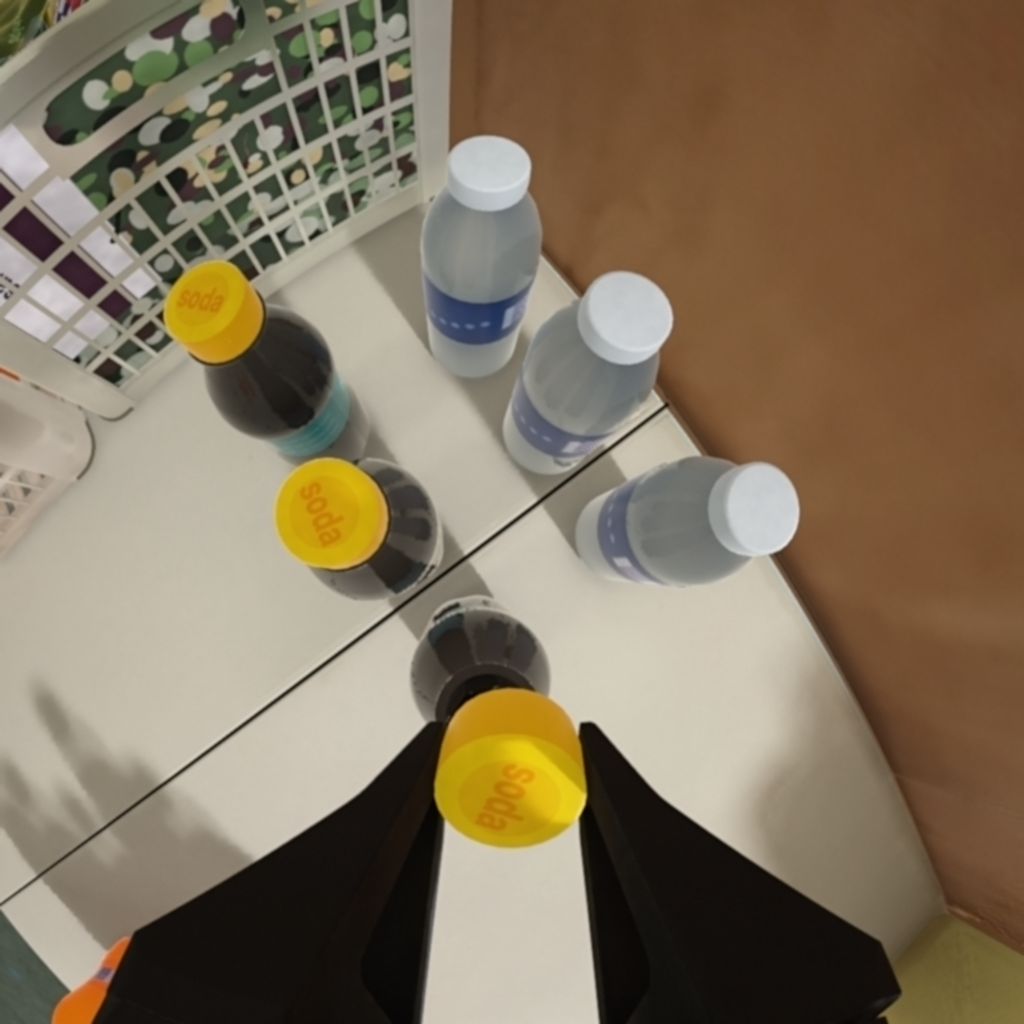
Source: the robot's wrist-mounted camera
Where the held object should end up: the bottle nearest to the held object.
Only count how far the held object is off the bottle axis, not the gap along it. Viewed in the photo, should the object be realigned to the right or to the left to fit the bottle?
Left
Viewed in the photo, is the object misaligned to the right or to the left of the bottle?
Right
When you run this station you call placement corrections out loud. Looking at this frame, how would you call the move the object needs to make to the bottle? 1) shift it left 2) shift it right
1
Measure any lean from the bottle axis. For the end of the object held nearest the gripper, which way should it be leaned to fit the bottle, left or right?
right
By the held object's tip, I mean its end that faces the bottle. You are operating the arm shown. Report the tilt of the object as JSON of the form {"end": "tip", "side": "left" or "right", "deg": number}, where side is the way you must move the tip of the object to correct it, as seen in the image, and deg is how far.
{"end": "tip", "side": "left", "deg": 9}
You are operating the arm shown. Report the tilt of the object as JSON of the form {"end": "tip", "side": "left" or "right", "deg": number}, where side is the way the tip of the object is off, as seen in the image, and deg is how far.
{"end": "tip", "side": "right", "deg": 9}
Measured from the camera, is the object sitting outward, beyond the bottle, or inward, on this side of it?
Inward
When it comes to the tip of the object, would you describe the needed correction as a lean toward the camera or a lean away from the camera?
Away
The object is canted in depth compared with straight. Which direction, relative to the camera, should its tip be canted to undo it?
Away from the camera
